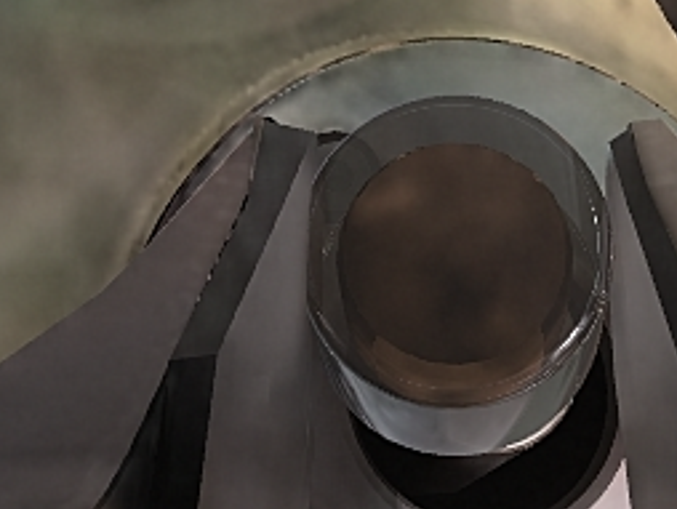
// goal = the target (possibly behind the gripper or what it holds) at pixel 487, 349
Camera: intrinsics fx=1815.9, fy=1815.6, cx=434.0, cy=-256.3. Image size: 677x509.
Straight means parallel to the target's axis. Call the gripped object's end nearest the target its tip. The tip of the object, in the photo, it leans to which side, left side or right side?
right
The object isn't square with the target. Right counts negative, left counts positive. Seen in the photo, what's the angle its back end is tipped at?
13.7°
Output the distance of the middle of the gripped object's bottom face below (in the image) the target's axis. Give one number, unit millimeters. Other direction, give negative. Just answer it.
-0.1
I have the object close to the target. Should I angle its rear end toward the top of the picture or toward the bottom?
Bottom
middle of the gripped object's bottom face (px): (456, 303)
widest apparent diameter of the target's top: 208 px
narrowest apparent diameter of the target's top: 189 px
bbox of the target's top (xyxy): [389, 249, 583, 453]
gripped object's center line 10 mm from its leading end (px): (455, 267)
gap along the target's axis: 16.5 mm
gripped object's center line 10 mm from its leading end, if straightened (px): (485, 275)
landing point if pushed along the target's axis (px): (414, 344)
